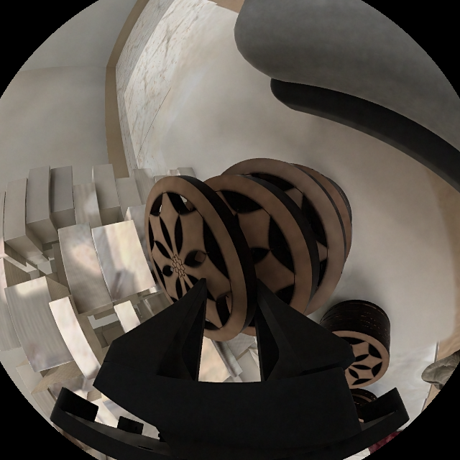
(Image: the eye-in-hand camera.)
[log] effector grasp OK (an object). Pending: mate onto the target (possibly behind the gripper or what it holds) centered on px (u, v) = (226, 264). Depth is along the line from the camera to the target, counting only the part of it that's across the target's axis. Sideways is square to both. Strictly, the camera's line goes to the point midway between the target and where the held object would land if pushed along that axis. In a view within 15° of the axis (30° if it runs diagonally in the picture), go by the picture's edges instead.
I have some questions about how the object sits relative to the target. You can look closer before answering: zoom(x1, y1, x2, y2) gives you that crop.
zoom(120, 110, 390, 380)
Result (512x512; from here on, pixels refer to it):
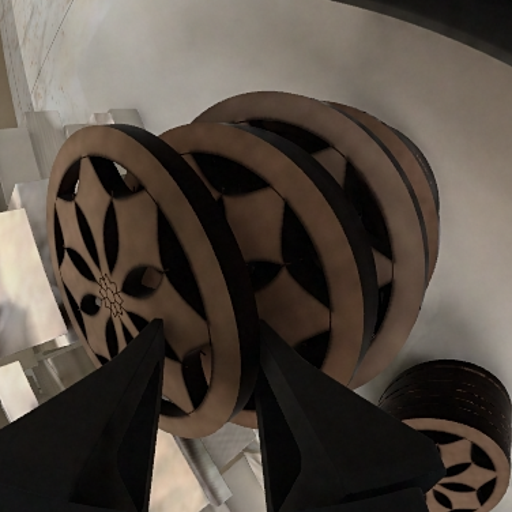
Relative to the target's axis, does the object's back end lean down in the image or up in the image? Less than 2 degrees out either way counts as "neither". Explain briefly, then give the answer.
Leading end at [129, 288]
10 mm back along its center line: [109, 296]
If it were straight, that would be at [109, 295]
The difference has a component of 0.5 px down in the image
At about 2.44 px/mm, that's 0.5 / 2.44 = 0.2 mm
Its back end leans asin(0.2 / 10) = 1° that way, so its leading end points up in the image
Final answer: neither
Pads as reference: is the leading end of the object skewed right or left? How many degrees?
44 degrees right
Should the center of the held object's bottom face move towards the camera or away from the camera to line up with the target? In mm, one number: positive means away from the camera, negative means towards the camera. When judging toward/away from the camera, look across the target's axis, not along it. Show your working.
Leading end at [129, 288], target at [202, 293]
Gap along the axis ≈ 19.3 mm
Pushed straight on, it lands at [164, 275]
Its miss has a component of 27.9 px away from the camera
Scale that way ≈ 1.39 px/mm
Offset = 27.9 / 1.39 = 20.1 mm
Final answer: -20.1
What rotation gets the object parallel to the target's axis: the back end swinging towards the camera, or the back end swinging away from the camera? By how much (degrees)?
1 degree towards
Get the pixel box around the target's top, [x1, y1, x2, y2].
[113, 122, 362, 429]
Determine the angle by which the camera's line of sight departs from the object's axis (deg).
62
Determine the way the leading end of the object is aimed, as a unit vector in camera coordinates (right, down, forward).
[0.69, -0.23, 0.69]
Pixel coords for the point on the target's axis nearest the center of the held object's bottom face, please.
[166, 310]
